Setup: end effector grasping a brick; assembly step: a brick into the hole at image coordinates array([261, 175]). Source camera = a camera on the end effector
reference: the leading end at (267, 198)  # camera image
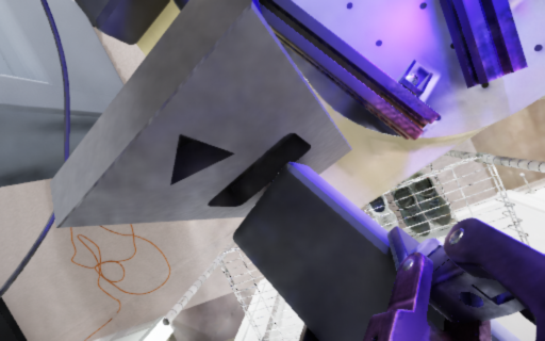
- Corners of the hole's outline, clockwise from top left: (203, 206), (291, 130), (313, 147), (240, 206)
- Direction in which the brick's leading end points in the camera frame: [-0.69, -0.62, 0.37]
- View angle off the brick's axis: 72°
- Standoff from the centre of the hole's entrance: 8.4 mm
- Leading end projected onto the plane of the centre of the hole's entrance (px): (261, 188)
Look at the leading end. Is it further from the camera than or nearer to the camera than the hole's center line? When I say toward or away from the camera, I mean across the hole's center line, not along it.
Further
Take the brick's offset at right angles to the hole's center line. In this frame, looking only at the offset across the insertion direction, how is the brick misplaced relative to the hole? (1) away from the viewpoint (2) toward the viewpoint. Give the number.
1
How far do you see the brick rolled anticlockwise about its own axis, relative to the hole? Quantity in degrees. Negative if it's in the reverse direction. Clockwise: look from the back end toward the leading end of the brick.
3
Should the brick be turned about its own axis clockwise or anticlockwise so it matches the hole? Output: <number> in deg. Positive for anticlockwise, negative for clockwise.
-3
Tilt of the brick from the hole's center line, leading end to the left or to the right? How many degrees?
15° left
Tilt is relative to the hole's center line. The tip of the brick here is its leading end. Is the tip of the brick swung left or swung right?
It's swung left.
